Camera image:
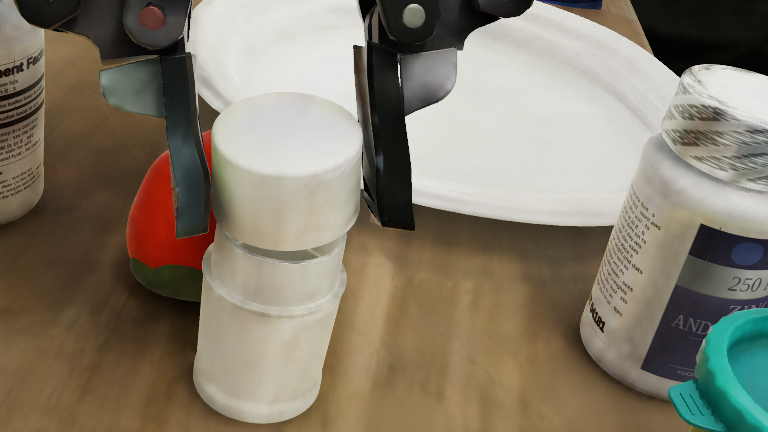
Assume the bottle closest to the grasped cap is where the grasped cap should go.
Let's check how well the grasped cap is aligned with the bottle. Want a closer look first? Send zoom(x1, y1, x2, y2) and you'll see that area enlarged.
zoom(170, 80, 430, 340)
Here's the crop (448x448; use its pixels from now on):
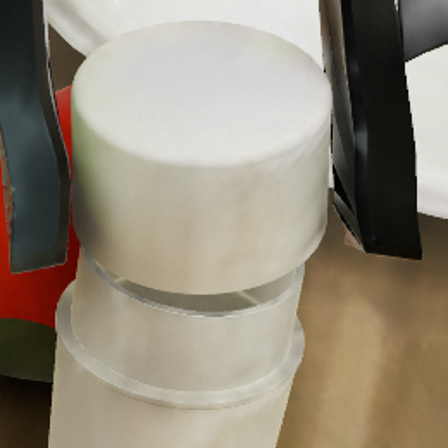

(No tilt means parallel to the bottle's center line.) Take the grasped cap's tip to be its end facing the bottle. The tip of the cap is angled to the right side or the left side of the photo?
It is angled to the right side.

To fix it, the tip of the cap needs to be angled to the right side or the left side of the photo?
It needs to be angled to the left side.

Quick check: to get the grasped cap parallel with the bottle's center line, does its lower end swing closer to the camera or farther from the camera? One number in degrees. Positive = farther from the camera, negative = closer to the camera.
-6

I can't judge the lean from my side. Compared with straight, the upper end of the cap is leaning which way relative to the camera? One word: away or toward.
toward
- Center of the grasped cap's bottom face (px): (200, 213)
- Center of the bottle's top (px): (194, 248)
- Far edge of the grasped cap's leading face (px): (210, 140)
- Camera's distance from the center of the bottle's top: 22.0 cm
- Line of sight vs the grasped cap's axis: 53°
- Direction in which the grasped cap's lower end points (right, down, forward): [-0.07, 0.79, 0.61]
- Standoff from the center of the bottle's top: 5 mm
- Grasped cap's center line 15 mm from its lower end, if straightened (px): (216, 111)
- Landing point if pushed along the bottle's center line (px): (195, 247)
